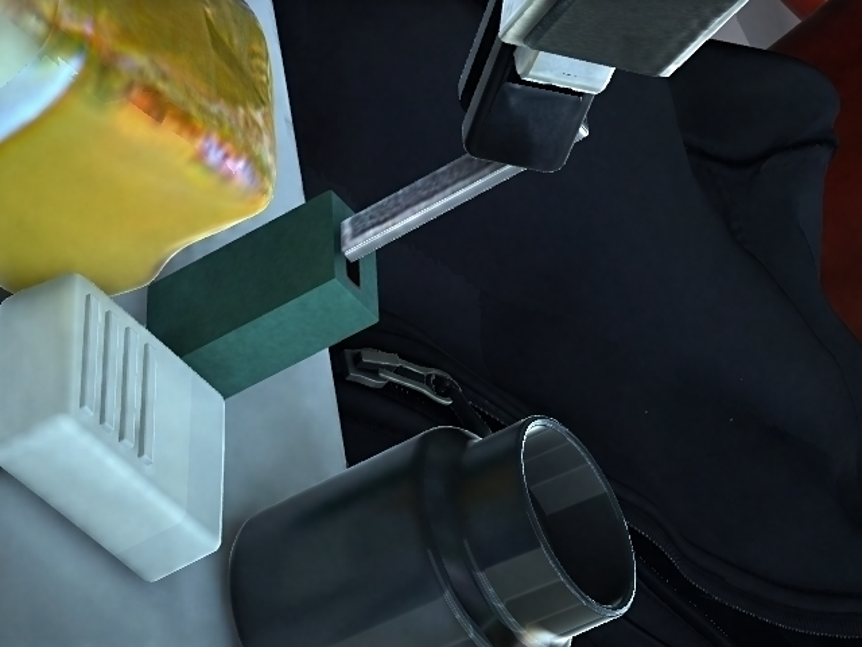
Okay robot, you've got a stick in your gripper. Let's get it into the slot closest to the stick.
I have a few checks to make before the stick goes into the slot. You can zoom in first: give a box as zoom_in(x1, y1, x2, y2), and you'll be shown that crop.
zoom_in(250, 140, 500, 390)
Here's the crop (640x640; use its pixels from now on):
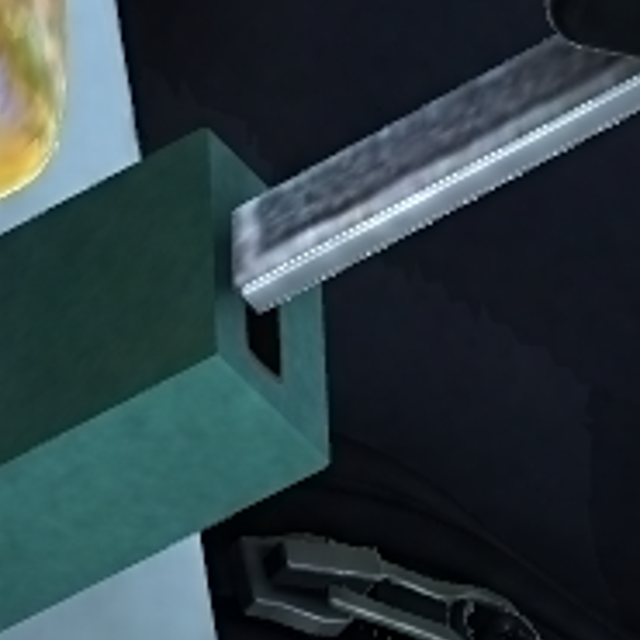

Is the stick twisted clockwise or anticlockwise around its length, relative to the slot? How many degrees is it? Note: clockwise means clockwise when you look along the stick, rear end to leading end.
Clockwise, 4 degrees

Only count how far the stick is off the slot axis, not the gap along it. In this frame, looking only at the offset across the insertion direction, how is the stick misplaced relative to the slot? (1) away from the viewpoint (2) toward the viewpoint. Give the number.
2

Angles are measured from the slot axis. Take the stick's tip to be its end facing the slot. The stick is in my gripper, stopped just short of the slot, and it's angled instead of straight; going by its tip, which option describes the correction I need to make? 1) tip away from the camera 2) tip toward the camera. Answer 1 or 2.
1

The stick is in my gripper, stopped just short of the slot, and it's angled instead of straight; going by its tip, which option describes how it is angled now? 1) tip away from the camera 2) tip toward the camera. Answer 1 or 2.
2

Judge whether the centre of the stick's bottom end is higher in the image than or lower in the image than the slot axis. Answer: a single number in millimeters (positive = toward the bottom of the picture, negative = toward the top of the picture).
-4.4

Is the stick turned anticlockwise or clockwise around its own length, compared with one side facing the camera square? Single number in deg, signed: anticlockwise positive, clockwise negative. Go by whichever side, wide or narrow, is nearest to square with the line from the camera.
35

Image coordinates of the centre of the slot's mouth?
[262, 314]

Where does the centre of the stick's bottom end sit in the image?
[241, 264]

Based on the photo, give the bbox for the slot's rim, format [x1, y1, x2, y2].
[243, 248, 281, 382]

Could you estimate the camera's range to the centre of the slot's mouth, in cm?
65.5 cm

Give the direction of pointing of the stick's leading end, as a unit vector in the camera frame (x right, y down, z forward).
[-0.84, 0.44, 0.33]

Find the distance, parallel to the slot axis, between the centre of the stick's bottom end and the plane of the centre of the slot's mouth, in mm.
1.2 mm

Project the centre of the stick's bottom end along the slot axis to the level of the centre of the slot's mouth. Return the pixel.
[229, 271]

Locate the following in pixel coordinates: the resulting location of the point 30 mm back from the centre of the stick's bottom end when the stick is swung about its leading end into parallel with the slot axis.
[547, 104]

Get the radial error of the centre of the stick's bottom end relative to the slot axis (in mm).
4.8 mm
